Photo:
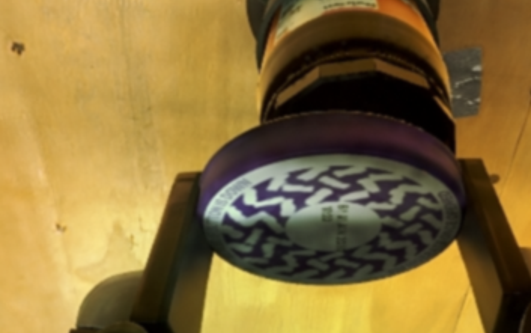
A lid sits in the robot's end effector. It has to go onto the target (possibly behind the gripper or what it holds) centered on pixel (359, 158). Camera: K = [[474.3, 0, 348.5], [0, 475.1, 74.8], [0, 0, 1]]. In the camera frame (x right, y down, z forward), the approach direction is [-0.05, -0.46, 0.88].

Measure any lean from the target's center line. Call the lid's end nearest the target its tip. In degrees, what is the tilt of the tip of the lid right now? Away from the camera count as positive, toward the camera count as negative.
-16°
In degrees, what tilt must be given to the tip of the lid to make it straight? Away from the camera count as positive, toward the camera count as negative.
+16°
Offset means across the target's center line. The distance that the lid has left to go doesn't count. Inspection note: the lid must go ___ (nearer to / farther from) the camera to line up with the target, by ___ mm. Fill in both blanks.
Farther from, 4.7 mm
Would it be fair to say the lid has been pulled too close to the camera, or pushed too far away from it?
pulled
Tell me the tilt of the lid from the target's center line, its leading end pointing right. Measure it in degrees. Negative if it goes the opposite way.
1
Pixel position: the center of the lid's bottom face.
(332, 196)
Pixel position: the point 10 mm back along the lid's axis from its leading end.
(333, 232)
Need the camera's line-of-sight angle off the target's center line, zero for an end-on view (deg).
38°
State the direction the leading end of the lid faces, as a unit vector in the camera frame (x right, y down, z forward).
[-0.04, -0.69, 0.72]
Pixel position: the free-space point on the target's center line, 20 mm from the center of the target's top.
(364, 204)
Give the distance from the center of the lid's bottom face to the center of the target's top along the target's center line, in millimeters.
21.5 mm
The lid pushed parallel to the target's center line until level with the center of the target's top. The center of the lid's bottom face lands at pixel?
(331, 147)
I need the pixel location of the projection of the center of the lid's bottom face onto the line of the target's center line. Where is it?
(364, 208)
